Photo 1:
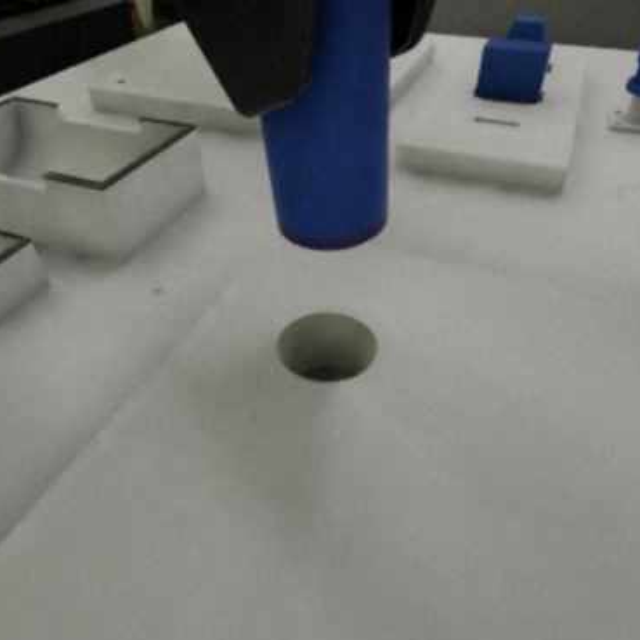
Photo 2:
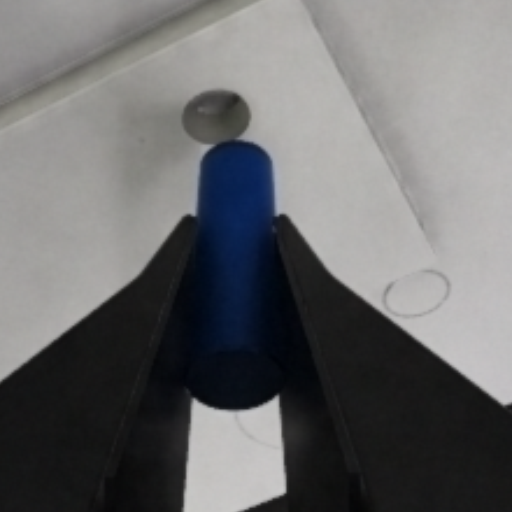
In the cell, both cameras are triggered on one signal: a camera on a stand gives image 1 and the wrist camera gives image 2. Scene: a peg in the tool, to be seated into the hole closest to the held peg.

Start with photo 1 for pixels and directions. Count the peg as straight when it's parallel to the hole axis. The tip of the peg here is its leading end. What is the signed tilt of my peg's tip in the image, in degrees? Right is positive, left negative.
4.1°
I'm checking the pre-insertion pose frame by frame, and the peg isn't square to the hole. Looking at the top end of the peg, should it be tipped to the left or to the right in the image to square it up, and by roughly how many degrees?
To the right, about 4.1°
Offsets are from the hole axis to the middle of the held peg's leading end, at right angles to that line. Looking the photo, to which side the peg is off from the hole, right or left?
Right
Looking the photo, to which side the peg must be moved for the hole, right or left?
Left
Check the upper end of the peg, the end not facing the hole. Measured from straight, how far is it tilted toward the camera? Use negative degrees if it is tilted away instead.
3.4°
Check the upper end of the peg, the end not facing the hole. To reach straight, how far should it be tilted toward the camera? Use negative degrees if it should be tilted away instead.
-3.4°
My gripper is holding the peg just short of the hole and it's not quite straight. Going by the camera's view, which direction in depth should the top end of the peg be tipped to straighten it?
Away from the camera
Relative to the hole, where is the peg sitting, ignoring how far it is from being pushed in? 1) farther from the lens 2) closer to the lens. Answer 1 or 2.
1
